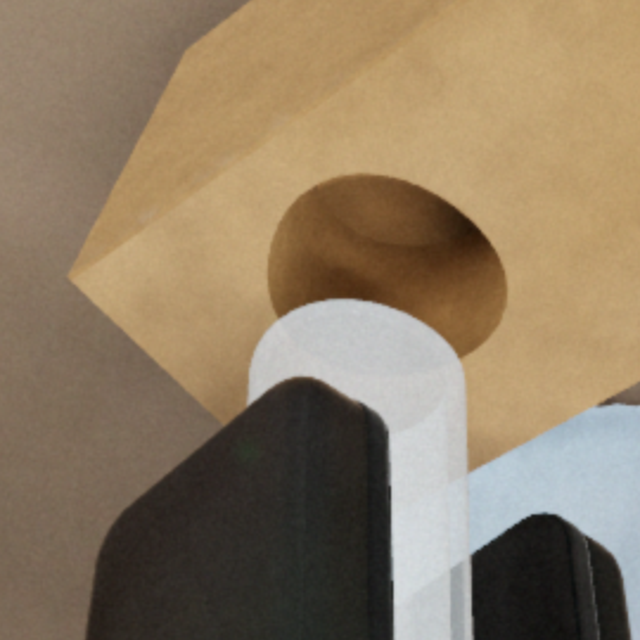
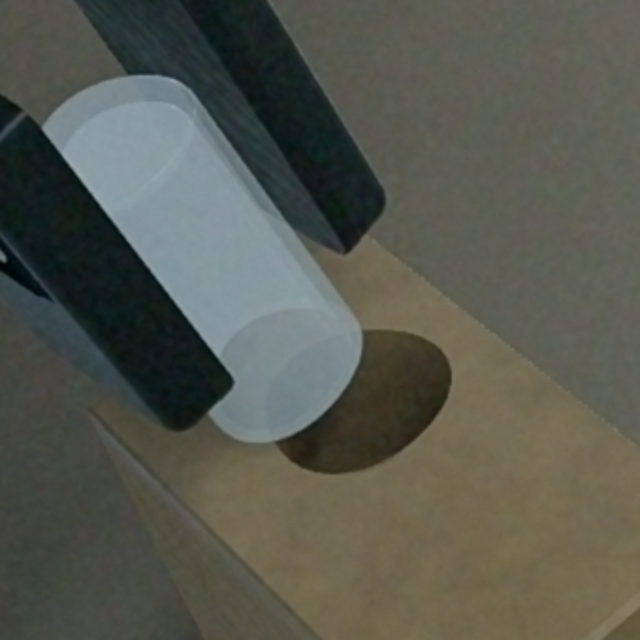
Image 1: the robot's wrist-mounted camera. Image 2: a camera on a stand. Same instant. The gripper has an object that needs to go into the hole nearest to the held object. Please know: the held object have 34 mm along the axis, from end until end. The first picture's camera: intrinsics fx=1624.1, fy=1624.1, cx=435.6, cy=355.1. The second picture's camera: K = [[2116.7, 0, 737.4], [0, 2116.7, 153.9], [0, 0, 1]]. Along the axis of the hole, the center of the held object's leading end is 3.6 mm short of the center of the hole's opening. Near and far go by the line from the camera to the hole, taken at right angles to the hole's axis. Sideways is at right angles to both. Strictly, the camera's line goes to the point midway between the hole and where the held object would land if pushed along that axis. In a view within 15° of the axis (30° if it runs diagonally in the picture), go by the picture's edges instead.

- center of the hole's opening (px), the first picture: x=383, y=281
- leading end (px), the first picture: x=353, y=379
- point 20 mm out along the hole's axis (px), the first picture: x=338, y=461
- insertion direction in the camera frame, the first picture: [0.11, -0.60, 0.79]
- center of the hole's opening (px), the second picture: x=356, y=397
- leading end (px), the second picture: x=281, y=367
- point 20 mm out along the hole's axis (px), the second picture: x=299, y=245
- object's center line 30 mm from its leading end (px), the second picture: x=134, y=171
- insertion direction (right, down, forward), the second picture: [0.13, 0.73, 0.67]
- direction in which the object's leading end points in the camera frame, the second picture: [0.24, 0.61, 0.76]
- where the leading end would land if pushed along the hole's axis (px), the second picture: x=291, y=392
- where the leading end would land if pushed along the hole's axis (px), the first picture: x=361, y=350

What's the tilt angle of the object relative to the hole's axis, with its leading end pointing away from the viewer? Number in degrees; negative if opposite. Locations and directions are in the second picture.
5

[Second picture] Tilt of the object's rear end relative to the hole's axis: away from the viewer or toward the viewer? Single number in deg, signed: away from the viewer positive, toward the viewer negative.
-5

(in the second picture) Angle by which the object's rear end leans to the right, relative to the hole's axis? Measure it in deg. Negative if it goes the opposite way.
-9

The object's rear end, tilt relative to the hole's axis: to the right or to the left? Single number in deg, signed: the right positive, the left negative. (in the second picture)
-9

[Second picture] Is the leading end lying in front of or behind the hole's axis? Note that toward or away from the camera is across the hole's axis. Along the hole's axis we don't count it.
behind

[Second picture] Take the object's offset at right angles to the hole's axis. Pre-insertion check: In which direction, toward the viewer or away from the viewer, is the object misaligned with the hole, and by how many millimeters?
Away from the viewer, 3.8 mm
